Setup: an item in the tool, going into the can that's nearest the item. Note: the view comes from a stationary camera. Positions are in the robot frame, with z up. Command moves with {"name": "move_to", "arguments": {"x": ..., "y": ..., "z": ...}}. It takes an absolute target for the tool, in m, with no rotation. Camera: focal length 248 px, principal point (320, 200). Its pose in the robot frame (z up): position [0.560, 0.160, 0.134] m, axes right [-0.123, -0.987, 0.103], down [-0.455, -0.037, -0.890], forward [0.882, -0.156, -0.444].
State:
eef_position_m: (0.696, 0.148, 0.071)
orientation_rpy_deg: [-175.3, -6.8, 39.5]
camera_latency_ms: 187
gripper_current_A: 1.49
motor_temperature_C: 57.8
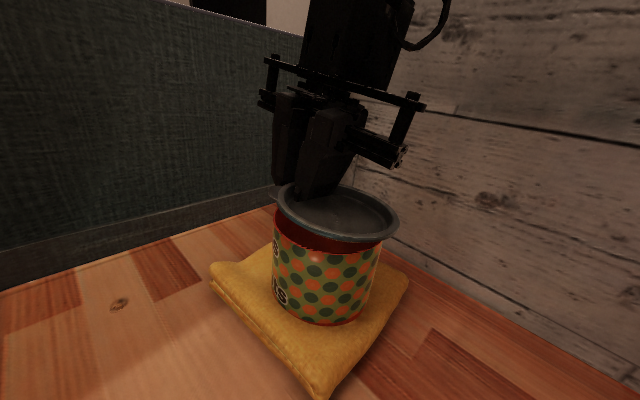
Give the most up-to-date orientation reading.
[-175.3, -6.8, 39.5]
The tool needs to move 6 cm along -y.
{"name": "move_to", "arguments": {"x": 0.696, "y": 0.088, "z": 0.071}}
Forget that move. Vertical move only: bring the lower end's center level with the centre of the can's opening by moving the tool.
{"name": "move_to", "arguments": {"x": 0.696, "y": 0.148, "z": 0.065}}
